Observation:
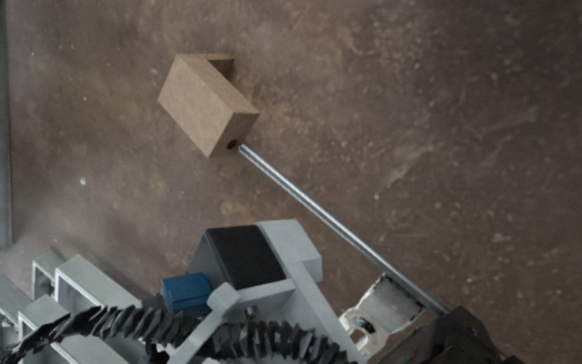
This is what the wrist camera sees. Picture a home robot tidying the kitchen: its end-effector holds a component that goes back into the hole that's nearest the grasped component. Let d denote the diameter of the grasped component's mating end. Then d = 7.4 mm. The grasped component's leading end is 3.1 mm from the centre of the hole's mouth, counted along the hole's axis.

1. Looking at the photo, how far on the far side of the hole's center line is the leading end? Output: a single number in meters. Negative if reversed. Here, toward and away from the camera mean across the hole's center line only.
0.0039
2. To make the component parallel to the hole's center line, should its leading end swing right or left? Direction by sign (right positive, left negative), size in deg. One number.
7
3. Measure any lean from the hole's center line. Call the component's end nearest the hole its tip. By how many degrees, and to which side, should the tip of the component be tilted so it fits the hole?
7° to the right
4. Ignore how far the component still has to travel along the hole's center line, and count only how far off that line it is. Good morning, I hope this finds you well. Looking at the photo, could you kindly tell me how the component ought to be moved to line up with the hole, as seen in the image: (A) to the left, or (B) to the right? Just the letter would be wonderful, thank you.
A
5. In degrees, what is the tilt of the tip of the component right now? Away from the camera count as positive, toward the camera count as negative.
-4°
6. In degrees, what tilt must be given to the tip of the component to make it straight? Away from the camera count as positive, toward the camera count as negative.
+4°
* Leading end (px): (241, 146)
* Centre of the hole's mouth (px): (232, 144)
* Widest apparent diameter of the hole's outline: 14 px
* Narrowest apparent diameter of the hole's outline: 7 px
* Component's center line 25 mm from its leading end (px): (269, 169)
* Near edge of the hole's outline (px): (229, 141)
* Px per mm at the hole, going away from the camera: 0.8
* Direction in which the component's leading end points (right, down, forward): [-0.75, -0.61, 0.24]
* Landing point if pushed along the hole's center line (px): (238, 143)
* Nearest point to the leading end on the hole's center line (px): (235, 147)
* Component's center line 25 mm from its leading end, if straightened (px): (265, 172)
